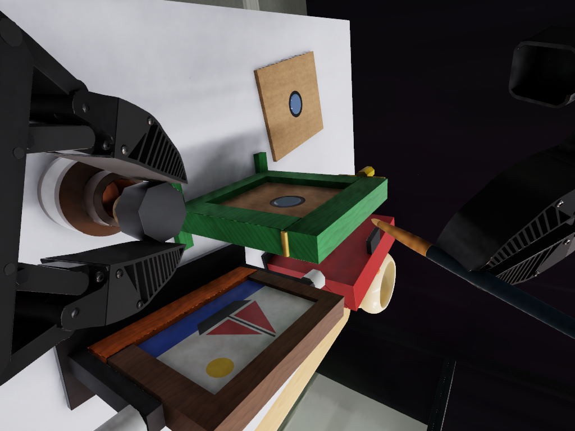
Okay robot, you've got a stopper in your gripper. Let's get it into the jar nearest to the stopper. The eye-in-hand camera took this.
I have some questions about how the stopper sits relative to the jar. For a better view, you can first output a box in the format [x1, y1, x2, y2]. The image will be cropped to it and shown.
[50, 130, 190, 270]
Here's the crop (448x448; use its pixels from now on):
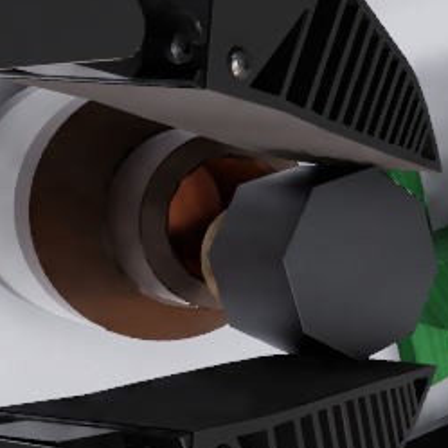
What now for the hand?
Tilt the stopper's back end 5.8° toward the bottom of the picture and 4.6° toward the viewer, pivoting on its leading end. Move the stopper 5.7 mm toward the top of the picture and 3.6 mm away from the viewer. Then guide it straight in.
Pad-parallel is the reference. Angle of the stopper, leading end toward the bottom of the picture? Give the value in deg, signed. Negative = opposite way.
0.1
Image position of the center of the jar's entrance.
[234, 221]
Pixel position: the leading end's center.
[250, 257]
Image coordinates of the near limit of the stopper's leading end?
[198, 246]
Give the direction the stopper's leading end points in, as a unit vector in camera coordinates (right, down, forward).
[-0.88, -0.04, 0.46]
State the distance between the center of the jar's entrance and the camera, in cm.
22.0 cm
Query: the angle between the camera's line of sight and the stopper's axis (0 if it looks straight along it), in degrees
36.4°
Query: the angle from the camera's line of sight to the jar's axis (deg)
30.5°
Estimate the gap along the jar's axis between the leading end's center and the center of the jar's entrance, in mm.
13.7 mm
